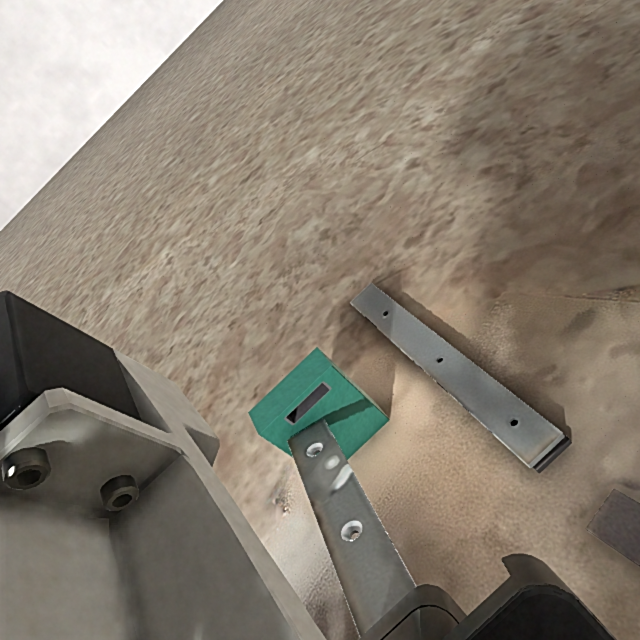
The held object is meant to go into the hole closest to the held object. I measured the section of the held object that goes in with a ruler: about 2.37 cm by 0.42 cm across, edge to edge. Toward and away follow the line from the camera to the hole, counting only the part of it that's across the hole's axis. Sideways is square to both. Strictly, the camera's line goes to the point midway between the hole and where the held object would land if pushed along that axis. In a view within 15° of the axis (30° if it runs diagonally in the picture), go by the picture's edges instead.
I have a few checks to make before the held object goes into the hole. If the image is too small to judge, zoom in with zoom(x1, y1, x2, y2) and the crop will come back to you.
zoom(220, 350, 470, 600)
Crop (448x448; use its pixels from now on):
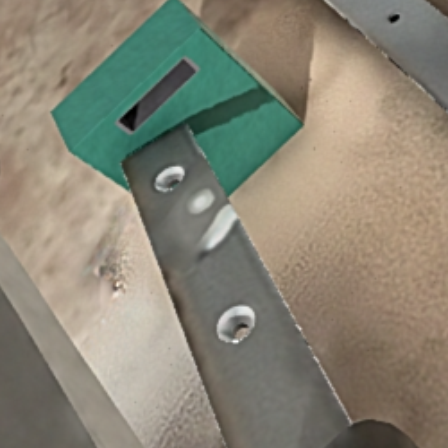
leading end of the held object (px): x=155, y=146
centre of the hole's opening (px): x=157, y=95
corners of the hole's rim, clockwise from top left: x=117, y=120, x=183, y=58, x=197, y=71, x=132, y=132
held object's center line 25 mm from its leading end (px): x=176, y=191
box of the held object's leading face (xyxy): [119, 122, 191, 171]
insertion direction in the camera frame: [-0.40, -0.44, 0.80]
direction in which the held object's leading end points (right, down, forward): [-0.26, -0.29, 0.92]
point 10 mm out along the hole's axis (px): x=170, y=115
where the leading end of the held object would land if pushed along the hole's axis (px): x=152, y=141
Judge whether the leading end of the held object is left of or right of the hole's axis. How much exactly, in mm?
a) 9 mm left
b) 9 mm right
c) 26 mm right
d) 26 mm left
a
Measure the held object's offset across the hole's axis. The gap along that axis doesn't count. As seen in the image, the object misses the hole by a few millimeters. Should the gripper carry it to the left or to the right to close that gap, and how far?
To the right, 9 mm
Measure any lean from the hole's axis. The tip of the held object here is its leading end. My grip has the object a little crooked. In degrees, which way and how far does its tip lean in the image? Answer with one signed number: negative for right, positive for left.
-3°
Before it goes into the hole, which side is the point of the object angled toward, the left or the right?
It's angled toward the right.
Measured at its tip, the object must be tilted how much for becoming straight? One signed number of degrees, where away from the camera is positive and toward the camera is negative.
-13°
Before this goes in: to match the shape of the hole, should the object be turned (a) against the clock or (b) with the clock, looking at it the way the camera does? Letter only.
a
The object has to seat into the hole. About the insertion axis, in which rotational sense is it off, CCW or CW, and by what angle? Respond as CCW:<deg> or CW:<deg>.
CW:15
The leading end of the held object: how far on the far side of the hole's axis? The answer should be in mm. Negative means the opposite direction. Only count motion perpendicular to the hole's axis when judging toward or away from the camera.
+15
